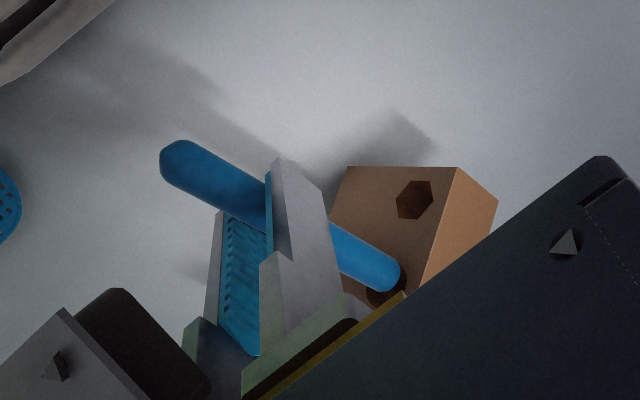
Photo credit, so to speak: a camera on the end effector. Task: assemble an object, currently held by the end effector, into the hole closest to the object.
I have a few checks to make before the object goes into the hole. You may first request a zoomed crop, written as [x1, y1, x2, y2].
[330, 230, 440, 340]
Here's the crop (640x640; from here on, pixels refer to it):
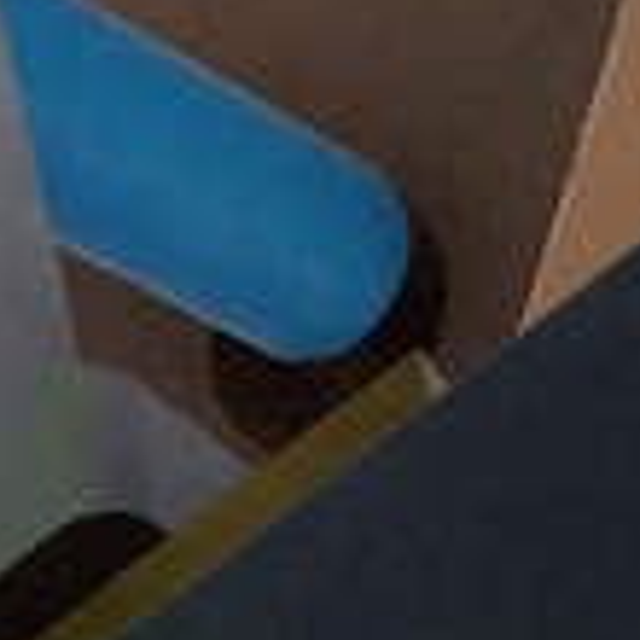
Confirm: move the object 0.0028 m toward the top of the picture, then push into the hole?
Not yet. That move goes the wrong way. Move the object 0.0028 m toward the bottom of the picture. Then slide it straight in.
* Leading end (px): (324, 261)
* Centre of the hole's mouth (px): (326, 317)
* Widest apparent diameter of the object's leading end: 213 px
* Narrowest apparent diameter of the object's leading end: 160 px
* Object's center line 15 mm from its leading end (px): (165, 174)
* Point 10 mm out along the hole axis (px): (219, 256)
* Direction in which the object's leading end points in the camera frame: [0.64, 0.39, 0.66]
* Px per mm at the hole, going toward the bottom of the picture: 17.4
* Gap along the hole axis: 0.0011 m
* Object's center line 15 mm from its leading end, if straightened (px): (163, 165)
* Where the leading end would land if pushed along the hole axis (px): (335, 267)
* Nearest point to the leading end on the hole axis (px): (315, 311)
